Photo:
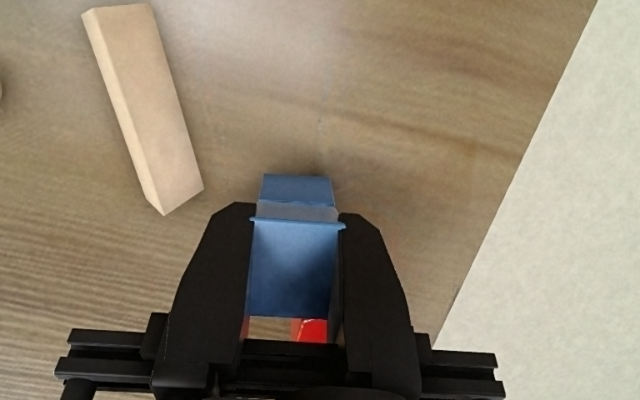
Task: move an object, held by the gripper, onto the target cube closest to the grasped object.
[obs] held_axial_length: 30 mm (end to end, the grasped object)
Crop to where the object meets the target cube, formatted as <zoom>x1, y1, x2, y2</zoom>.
<zoom>130, 80, 400, 350</zoom>
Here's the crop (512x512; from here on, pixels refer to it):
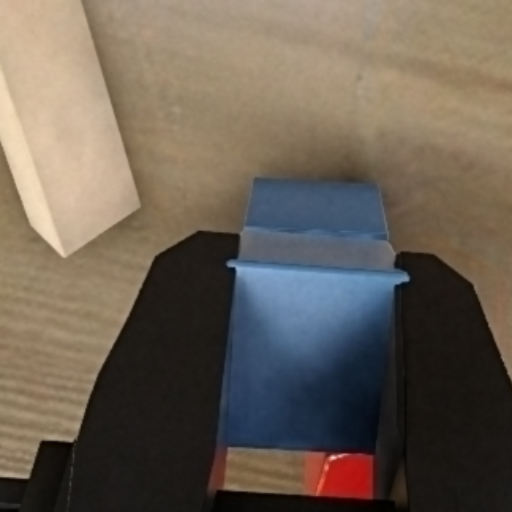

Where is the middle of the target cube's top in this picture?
[312, 296]

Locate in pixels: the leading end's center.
[309, 311]

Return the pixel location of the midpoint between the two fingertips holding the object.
[315, 288]

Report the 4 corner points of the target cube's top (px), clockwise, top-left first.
[242, 225], [389, 233], [376, 360], [239, 355]

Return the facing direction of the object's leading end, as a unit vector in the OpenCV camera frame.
[-0.07, -0.15, 0.99]

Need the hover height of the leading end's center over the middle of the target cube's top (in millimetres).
18.3 mm

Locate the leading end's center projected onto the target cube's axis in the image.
[312, 343]

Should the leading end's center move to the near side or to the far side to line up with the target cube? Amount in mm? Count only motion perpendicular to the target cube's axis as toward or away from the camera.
far side, 6.8 mm

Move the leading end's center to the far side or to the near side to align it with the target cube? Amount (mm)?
far side, 6.8 mm

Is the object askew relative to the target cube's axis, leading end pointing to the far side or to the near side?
far side

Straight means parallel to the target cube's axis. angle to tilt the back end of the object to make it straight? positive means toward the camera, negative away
-15°

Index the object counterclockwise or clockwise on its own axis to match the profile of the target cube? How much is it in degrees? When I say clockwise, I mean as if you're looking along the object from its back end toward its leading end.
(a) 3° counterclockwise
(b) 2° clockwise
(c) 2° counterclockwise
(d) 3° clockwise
c
